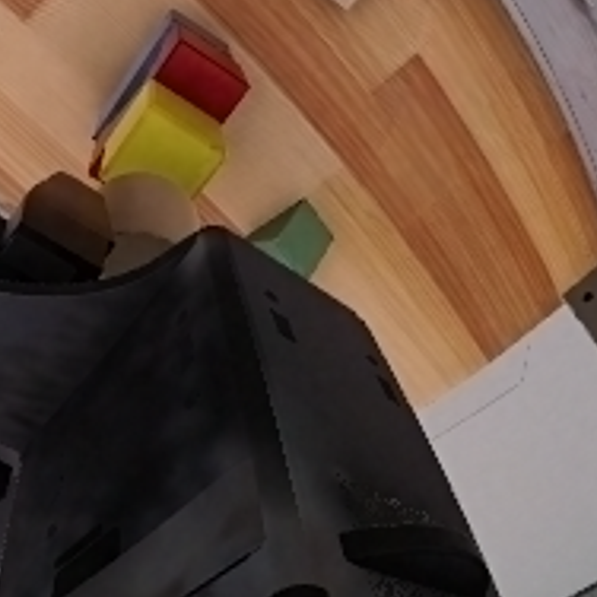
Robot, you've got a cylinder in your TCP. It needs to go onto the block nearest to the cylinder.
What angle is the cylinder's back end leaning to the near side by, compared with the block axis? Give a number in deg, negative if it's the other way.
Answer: -0.1
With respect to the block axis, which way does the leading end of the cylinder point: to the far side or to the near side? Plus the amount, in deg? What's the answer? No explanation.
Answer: 0.1° to the near side
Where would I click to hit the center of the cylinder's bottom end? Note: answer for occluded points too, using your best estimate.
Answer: (140,223)
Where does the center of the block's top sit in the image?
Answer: (162,167)
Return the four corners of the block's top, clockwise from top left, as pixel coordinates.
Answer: (148,104), (229,155), (174,225), (97,179)
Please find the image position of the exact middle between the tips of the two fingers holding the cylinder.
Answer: (133,253)
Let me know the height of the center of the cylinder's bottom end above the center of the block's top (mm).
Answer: 33.5
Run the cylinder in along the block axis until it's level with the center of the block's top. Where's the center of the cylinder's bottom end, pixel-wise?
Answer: (145,168)
